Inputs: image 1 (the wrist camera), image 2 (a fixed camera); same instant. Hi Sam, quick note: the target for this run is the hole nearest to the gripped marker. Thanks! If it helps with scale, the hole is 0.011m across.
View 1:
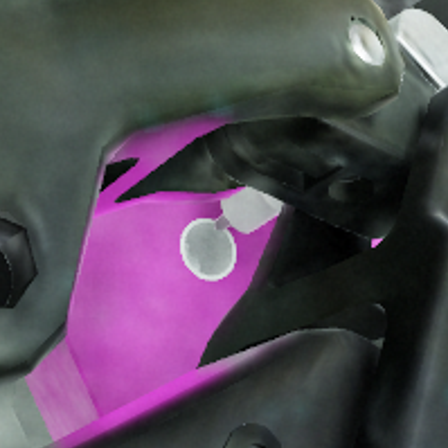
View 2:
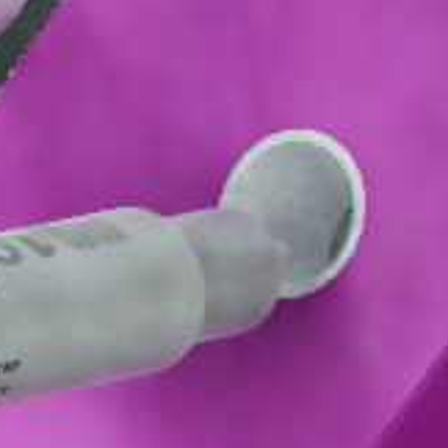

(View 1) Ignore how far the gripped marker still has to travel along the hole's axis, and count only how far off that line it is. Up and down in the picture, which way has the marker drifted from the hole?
Up
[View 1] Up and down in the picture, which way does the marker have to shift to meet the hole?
Down
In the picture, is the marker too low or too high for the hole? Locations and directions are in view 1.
It's too high in the picture.
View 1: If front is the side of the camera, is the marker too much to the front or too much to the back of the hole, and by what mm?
Too much to the back, 2 mm.
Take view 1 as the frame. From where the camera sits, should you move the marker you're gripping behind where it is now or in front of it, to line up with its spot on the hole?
In front
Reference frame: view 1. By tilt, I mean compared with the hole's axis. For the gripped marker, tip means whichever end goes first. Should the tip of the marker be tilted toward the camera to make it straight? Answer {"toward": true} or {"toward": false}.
{"toward": false}
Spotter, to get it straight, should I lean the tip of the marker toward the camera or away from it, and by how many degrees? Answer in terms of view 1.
Away from the camera, 17°
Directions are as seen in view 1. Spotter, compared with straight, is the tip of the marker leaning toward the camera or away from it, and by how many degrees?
Toward the camera, 17°
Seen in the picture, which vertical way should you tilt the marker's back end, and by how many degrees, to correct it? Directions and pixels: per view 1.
Down, 6°
